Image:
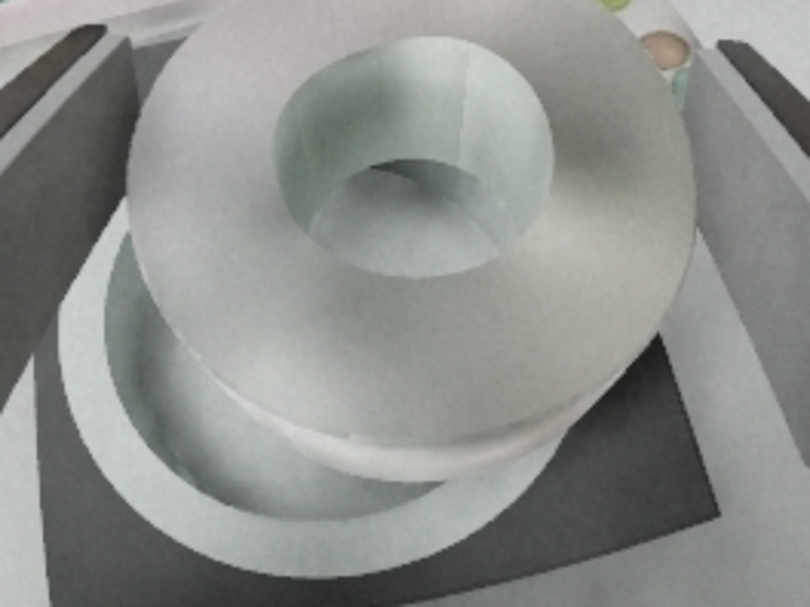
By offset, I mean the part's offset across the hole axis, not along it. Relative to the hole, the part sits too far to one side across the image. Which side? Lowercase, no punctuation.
right

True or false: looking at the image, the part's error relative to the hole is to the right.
True

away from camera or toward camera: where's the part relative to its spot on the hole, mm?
away from camera, 1 mm
